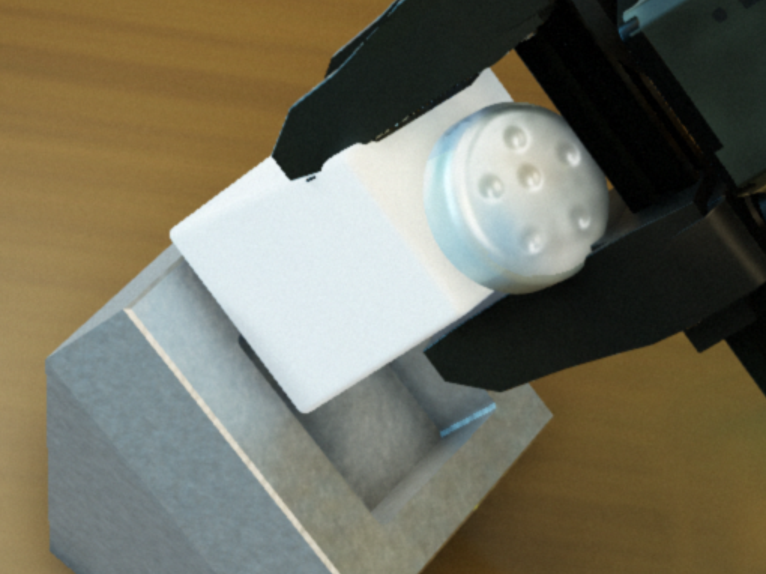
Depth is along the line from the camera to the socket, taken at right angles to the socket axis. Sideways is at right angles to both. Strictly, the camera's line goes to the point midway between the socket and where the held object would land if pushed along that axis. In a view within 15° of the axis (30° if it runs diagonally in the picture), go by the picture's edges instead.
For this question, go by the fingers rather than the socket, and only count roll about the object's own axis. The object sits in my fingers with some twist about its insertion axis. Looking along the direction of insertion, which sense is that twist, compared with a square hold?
Clockwise
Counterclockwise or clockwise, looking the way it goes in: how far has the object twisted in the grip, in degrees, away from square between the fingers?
clockwise, 2.0 degrees
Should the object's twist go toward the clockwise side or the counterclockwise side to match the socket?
counterclockwise
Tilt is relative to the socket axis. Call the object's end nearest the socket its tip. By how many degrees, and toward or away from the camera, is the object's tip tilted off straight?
17.8 degrees, away from the camera.
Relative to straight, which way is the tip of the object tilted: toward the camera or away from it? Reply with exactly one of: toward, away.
away
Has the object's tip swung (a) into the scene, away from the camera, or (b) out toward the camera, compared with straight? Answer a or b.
a
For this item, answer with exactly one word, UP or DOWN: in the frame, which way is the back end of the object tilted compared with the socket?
DOWN
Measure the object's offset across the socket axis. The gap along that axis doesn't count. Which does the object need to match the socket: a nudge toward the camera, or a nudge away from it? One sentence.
It needs a nudge away from the camera.
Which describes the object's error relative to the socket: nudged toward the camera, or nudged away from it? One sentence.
It's nudged toward the camera.
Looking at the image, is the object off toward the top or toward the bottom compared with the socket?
It's off toward the top of the image.
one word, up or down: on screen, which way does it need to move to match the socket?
down
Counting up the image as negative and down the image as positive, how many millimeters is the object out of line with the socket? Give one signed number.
-19.3 mm
